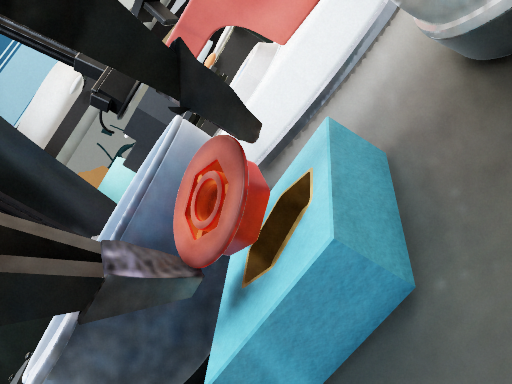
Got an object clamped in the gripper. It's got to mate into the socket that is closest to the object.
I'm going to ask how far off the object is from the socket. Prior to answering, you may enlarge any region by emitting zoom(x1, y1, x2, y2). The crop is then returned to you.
zoom(180, 130, 380, 330)
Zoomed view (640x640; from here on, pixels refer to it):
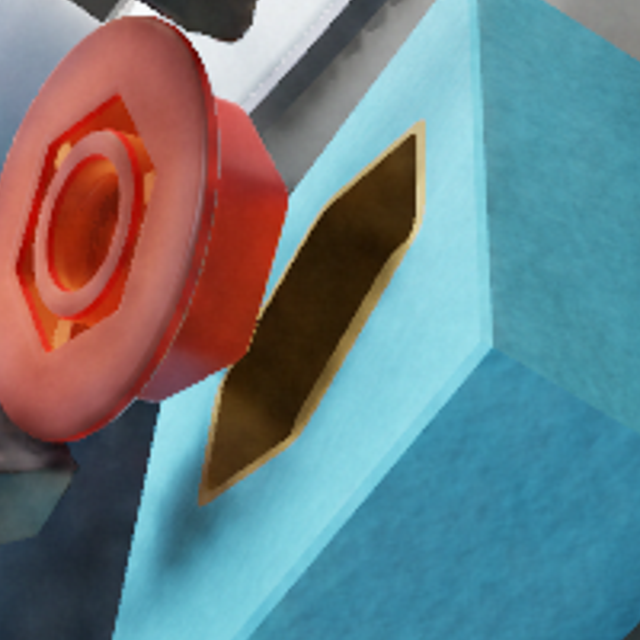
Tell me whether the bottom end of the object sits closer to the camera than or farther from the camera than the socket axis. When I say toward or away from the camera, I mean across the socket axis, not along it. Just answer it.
farther
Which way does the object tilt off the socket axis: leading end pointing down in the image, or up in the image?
up
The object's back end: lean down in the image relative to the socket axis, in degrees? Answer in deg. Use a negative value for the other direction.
13.5
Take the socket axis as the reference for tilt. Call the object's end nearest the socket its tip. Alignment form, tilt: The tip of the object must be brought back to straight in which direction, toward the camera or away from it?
The tip must be brought back 21.4° toward the camera.
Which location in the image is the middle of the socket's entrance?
(311, 311)
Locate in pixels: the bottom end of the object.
(200, 253)
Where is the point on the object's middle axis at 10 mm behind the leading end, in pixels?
(102, 228)
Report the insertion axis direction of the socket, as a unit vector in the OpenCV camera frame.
[0.84, 0.50, 0.19]
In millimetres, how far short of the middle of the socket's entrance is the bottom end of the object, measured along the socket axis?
7.7 mm
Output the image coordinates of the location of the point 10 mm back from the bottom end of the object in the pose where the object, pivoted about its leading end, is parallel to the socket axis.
(102, 196)
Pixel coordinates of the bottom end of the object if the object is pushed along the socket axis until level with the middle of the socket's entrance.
(274, 297)
